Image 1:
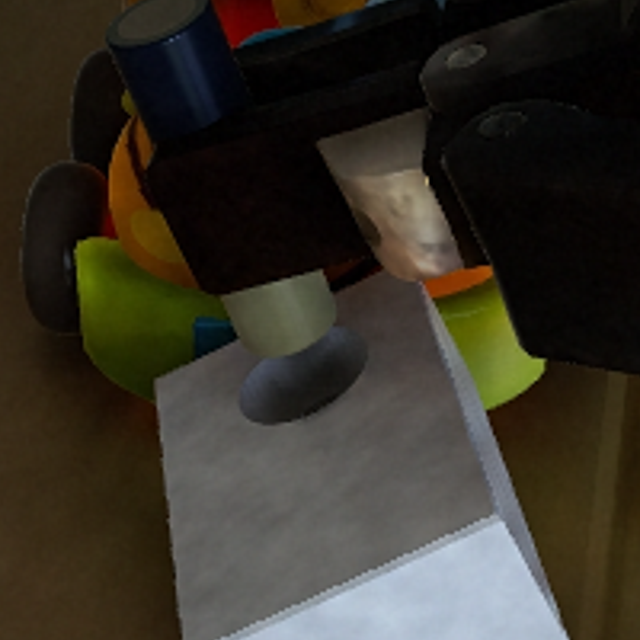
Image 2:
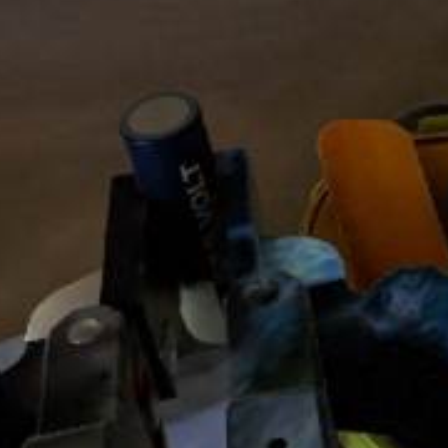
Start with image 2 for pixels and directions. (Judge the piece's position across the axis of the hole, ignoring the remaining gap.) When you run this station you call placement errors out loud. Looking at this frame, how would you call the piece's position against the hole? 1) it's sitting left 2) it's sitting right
2
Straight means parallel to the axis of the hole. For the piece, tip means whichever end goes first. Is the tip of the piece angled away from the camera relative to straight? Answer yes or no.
yes
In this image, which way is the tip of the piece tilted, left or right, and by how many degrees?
Right, 2 degrees
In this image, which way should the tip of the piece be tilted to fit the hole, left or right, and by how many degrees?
Left, 2 degrees
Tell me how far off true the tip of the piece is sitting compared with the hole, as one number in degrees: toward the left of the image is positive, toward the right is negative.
-2°
